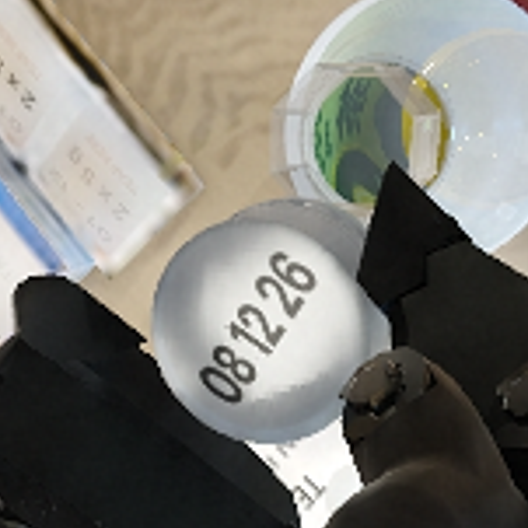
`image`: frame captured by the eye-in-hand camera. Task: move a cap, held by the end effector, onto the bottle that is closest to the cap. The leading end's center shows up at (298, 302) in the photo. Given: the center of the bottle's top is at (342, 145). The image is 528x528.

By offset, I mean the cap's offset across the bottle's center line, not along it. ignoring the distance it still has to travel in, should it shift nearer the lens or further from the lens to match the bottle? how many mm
nearer the lens, 10.5 mm
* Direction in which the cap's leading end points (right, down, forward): [0.33, -0.27, 0.90]
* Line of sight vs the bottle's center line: 17.3 degrees
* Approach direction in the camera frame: [0.39, -0.28, 0.88]
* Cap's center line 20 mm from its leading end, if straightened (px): (245, 337)
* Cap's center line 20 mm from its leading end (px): (253, 336)
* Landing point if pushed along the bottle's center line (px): (330, 282)
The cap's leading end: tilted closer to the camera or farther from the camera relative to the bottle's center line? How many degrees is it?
Farther, 3.4 degrees
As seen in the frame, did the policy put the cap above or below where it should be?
Below
